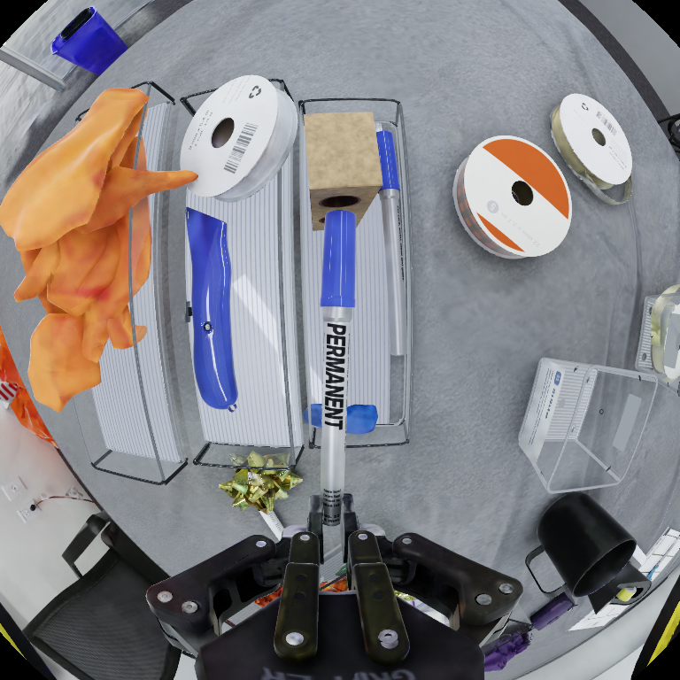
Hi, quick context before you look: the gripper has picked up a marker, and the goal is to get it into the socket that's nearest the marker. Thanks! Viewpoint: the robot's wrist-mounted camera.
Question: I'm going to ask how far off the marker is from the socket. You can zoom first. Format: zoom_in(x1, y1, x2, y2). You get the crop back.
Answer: zoom_in(230, 140, 420, 330)
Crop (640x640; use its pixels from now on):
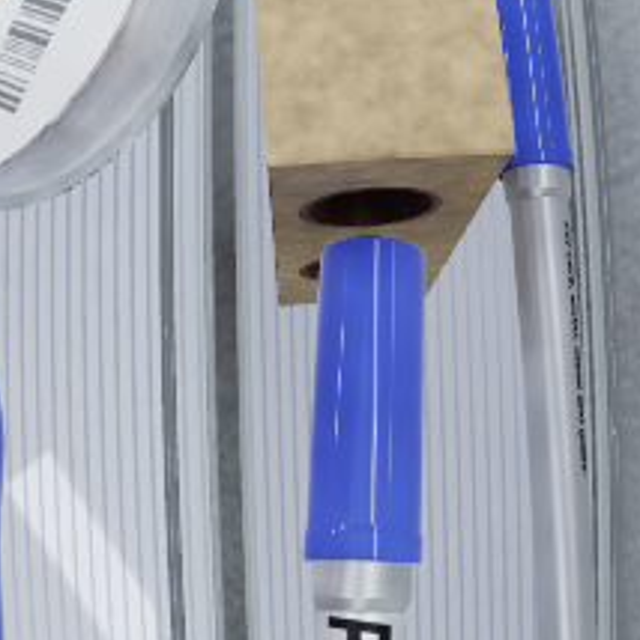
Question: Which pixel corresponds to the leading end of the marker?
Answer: [373, 252]
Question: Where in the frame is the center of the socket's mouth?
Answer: [370, 208]
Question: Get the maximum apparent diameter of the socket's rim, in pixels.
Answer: 128 px
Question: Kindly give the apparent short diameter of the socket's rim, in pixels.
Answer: 35 px
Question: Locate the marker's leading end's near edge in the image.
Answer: [372, 234]
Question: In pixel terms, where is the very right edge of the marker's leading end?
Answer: [425, 254]
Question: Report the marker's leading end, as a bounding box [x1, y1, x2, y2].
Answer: [320, 234, 425, 269]
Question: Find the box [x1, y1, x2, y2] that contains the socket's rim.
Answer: [306, 189, 434, 225]
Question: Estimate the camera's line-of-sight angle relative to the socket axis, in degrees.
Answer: 74°
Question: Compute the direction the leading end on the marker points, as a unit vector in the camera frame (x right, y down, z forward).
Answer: [0.03, -1.00, -0.05]
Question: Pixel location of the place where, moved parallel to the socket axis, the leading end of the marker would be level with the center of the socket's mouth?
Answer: [368, 208]
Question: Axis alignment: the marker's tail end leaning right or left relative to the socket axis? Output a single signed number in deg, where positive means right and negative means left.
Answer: -7
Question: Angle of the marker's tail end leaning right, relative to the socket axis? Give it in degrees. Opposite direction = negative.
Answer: -7
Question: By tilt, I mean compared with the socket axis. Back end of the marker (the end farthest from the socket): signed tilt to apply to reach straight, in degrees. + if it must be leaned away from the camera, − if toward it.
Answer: 6°
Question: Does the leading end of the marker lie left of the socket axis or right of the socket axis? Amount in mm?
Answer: 0 mm
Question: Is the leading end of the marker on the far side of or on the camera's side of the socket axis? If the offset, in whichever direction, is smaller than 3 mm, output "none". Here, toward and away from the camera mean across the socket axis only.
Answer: none
